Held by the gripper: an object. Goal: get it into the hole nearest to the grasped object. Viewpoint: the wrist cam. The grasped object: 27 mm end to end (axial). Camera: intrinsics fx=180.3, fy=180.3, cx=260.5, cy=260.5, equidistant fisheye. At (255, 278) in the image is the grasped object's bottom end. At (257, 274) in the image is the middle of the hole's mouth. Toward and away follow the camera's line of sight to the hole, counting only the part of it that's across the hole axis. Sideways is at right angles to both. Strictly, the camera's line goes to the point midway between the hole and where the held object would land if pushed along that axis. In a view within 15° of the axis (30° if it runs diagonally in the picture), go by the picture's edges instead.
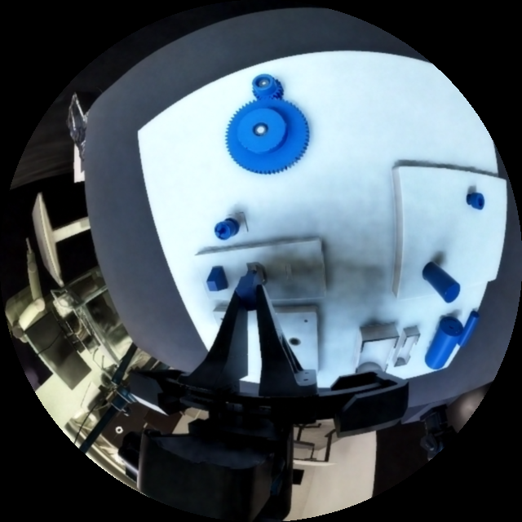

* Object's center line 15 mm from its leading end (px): (252, 289)
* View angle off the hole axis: 32.6°
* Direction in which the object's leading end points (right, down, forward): [0.14, -0.48, 0.86]
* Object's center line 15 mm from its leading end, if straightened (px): (249, 287)
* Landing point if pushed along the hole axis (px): (257, 274)
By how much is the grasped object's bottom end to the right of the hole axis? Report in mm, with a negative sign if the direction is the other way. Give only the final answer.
0.0
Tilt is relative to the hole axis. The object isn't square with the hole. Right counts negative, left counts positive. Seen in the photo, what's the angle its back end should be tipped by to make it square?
9.9°
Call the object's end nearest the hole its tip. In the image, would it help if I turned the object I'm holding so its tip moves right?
Yes
